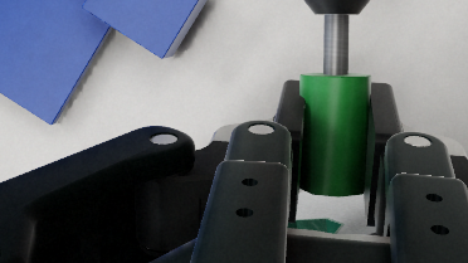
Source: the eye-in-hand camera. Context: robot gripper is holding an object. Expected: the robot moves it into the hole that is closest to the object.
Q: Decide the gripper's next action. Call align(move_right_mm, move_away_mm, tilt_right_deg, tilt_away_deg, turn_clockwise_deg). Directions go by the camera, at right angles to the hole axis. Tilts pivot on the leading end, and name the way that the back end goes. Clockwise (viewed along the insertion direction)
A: align(-10.2, 4.6, -9, 1, 0)
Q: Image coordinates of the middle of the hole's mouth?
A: x=299, y=231
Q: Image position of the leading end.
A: x=334, y=188
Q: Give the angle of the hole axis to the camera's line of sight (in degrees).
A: 74
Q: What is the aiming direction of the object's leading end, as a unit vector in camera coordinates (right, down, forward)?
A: [-0.01, 1.00, 0.08]
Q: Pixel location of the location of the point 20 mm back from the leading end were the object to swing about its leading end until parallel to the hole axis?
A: x=321, y=108
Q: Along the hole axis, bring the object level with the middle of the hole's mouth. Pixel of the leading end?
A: x=340, y=230
